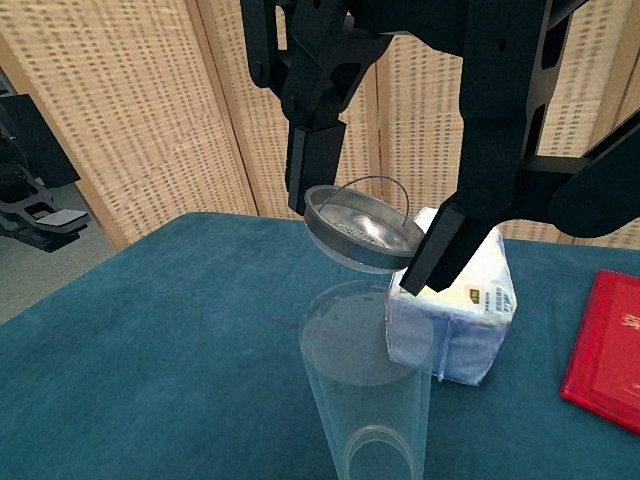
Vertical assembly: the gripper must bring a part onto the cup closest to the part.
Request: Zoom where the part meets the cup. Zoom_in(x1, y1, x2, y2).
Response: zoom_in(240, 130, 590, 480)
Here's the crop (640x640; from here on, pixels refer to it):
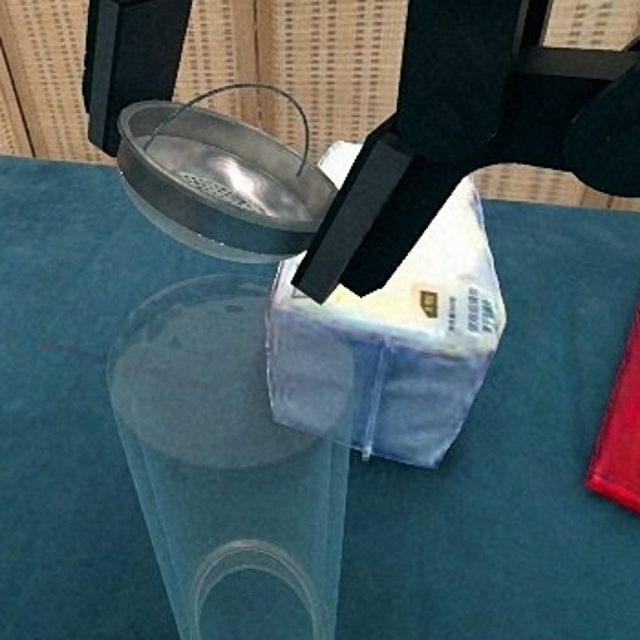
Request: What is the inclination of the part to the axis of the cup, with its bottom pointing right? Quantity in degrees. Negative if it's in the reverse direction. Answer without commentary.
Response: -28
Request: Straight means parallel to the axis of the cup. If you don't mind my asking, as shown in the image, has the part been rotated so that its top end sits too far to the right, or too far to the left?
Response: Its top end sits 28° too far to the right.
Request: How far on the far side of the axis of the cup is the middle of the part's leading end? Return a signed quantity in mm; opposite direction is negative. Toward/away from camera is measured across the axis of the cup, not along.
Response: 0.1
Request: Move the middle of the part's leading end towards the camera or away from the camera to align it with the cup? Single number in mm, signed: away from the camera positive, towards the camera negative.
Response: -0.1
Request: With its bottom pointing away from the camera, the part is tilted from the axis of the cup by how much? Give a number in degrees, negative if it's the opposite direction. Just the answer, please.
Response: -4
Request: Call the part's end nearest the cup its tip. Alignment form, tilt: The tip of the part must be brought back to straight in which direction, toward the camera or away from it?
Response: The tip must be brought back 4° away from the camera.
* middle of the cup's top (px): (224, 352)
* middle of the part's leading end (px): (206, 211)
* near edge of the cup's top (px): (238, 469)
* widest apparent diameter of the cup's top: 248 px
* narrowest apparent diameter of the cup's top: 195 px
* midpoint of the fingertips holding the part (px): (221, 186)
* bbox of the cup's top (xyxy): [105, 272, 353, 468]
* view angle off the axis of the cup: 41 degrees
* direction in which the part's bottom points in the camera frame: [-0.33, 0.82, 0.47]
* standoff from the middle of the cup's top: 46.6 mm
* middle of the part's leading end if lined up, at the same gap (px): (209, 211)
